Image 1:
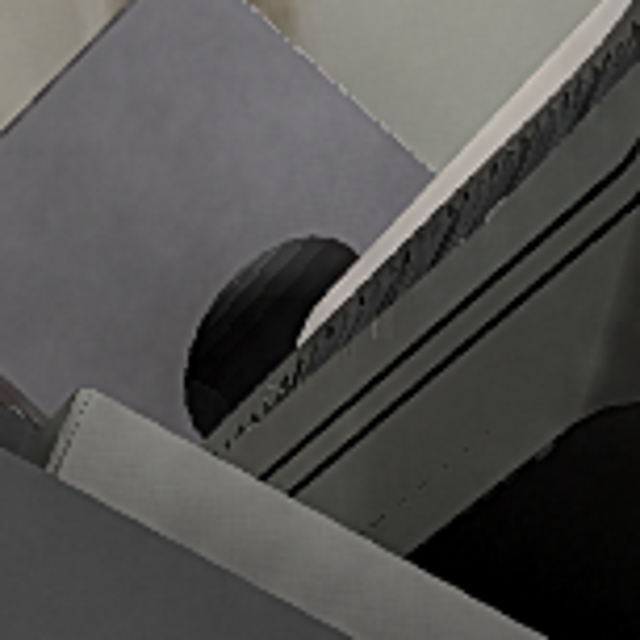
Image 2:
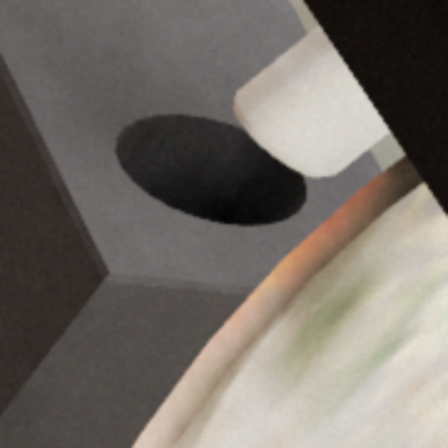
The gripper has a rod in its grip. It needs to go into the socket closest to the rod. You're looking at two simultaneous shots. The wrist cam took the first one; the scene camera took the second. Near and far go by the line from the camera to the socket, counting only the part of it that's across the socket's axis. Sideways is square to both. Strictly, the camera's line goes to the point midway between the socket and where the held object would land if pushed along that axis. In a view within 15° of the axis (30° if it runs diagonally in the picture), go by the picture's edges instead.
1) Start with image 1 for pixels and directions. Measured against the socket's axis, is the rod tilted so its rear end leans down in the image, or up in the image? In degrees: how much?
15 degrees up

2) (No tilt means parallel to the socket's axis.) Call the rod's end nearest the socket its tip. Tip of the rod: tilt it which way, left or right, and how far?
12° to the right

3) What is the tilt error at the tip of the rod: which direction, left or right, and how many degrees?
Left, 12°

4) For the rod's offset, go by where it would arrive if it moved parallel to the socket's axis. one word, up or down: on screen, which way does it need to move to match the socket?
up

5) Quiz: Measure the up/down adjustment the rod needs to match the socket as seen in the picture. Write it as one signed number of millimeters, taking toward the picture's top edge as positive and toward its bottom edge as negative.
+2.0 mm

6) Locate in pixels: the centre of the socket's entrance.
x=280, y=343

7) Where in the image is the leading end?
x=345, y=347

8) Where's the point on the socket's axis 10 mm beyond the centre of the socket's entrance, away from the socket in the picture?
x=323, y=298

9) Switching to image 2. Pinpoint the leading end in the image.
x=278, y=139

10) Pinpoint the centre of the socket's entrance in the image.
x=212, y=169

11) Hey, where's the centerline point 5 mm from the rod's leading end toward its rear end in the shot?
x=332, y=96

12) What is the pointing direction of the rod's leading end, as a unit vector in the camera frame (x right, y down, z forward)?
[-0.75, 0.58, 0.33]

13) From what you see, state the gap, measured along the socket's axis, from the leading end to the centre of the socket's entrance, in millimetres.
6.6

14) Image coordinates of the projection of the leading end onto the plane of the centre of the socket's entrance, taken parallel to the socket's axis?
x=229, y=203

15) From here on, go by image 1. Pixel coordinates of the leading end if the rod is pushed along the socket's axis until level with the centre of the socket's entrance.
x=316, y=376

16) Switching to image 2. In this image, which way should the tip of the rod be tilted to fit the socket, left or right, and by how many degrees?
Right, 13 degrees

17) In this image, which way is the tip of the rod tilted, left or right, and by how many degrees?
Left, 13 degrees
